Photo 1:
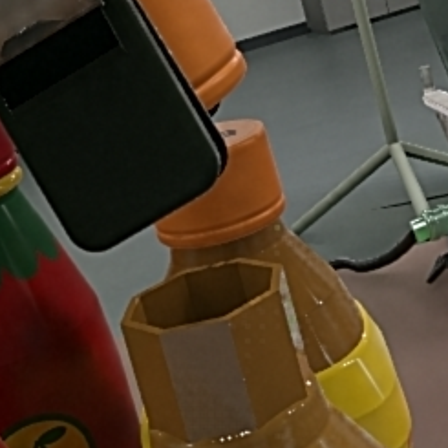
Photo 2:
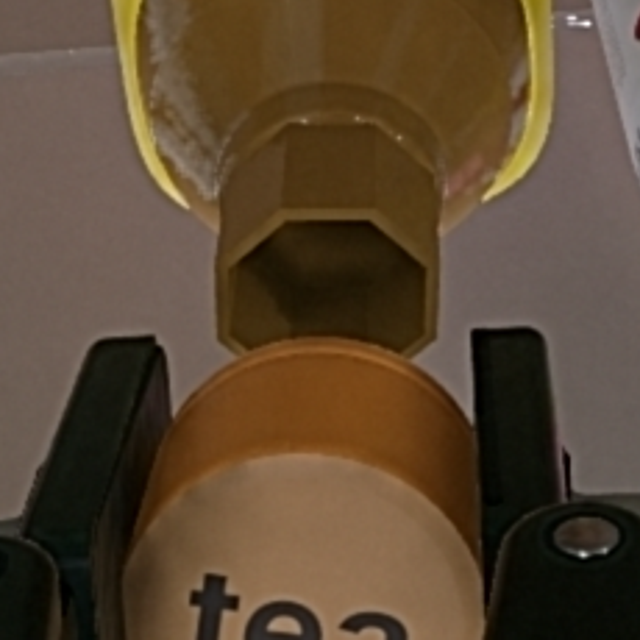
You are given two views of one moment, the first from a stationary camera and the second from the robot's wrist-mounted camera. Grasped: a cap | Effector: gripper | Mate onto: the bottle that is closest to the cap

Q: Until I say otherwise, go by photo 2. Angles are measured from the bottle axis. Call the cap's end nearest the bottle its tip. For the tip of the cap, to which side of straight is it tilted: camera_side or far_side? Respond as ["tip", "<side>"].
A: ["tip", "far_side"]

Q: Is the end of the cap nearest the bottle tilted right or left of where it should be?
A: right

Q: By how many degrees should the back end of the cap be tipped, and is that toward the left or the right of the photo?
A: 3°, toward the right.
